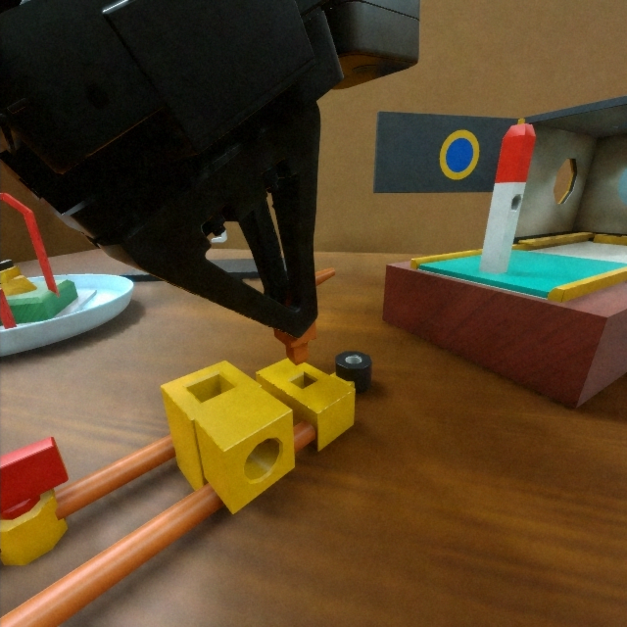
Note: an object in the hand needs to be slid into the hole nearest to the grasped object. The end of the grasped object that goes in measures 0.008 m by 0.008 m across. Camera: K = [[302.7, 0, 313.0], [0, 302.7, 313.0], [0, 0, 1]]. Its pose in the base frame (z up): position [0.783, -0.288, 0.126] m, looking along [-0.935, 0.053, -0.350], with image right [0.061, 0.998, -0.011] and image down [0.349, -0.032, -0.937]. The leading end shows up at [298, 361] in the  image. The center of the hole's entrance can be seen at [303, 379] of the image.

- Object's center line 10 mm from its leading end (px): [296, 343]
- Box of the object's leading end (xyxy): [288, 356, 307, 367]
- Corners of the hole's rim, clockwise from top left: [288, 379], [303, 372], [317, 379], [302, 388]
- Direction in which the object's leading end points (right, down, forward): [0.07, 0.91, 0.41]

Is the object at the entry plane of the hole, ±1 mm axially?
No
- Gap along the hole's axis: 6 mm
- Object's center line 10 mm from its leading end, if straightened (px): [297, 343]
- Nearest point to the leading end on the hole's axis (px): [302, 368]
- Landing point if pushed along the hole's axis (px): [298, 372]

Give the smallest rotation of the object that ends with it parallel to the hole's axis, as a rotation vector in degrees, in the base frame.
[-4, -4, 0]

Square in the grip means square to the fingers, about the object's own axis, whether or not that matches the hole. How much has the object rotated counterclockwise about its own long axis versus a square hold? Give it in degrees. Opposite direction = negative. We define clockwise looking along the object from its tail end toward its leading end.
-8

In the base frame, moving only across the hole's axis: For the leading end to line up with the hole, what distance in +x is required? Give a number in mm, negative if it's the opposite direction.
7

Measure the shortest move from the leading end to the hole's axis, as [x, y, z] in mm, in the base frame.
[6.9, 2.0, 0.0]

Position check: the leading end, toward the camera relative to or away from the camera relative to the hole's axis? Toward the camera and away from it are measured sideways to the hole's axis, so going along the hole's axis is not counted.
Away

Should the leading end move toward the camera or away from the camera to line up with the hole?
Toward

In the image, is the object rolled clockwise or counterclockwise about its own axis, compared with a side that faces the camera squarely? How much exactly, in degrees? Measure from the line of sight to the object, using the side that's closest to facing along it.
Counterclockwise, 28°

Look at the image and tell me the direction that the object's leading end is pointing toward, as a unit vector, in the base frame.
[-0.06, 0.07, -1.00]

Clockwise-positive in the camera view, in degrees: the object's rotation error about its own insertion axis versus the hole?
10°

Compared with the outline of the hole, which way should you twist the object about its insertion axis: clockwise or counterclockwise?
Twist it counterclockwise.

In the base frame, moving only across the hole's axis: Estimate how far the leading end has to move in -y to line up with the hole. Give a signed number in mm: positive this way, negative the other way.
-2
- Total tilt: 5°
